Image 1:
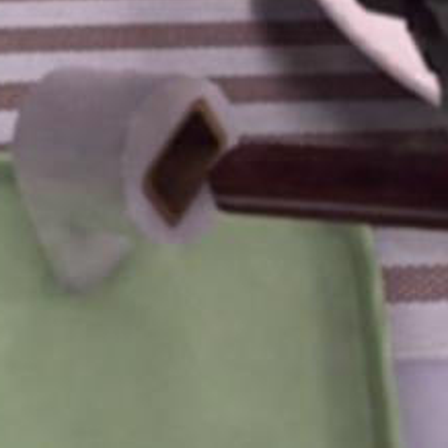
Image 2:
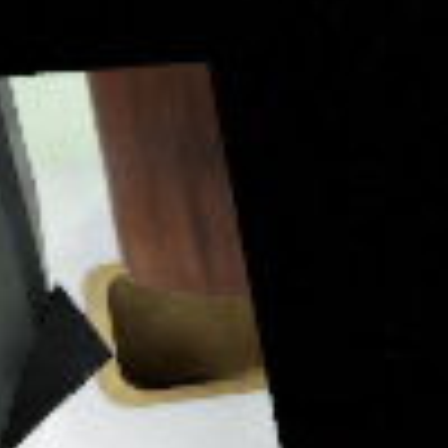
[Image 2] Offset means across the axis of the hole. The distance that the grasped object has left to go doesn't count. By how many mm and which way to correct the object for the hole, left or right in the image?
1 mm right
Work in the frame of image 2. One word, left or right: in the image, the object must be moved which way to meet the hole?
right
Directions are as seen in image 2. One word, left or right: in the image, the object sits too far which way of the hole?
left
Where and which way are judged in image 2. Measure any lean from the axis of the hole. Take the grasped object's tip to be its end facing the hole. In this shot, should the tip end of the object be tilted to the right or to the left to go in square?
It should be tilted to the left.
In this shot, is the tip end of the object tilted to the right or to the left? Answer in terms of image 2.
It's tilted to the right.
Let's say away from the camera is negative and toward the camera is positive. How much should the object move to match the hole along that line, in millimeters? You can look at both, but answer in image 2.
+3 mm
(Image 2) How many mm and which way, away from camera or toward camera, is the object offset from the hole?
3 mm away from the camera.
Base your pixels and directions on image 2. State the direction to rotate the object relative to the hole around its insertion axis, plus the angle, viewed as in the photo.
counterclockwise, 19°
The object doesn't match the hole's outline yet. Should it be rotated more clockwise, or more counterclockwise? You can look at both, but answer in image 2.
It should be rotated more counterclockwise.
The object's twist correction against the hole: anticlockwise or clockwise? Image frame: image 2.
The twist correction is anticlockwise.
